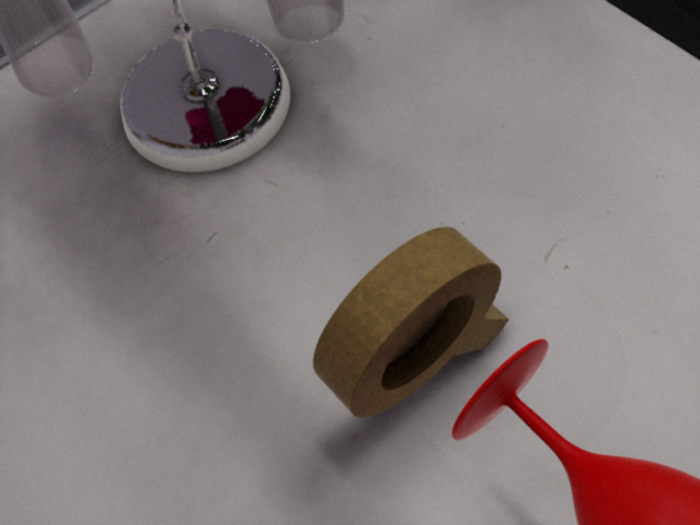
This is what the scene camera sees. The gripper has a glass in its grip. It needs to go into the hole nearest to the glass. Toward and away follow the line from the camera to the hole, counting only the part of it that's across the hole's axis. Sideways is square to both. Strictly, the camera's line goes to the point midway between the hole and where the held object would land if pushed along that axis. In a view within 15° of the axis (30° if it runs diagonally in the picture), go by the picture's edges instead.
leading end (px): (499, 388)
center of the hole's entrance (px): (429, 343)
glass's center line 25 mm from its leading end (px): (532, 420)
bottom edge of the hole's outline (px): (384, 389)
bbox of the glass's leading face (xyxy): [450, 337, 545, 437]
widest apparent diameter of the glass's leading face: 135 px
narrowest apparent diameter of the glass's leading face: 29 px
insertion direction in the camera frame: [-0.65, -0.63, 0.42]
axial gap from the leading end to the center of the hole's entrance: 50.8 mm
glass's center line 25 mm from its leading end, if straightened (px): (532, 420)
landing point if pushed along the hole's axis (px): (436, 328)
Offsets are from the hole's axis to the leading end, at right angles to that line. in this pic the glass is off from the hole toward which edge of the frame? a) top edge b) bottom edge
a
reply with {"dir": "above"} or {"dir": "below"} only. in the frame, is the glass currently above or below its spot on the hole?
{"dir": "above"}
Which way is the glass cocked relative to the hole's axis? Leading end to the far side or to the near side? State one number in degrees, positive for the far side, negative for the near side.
1.2
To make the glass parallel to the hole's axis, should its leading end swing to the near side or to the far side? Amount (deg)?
1.2 degrees to the near side
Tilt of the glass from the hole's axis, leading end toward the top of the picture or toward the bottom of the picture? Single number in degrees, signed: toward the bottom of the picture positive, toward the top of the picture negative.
0.6
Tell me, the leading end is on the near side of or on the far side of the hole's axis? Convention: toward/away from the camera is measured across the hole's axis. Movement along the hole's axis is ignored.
near side
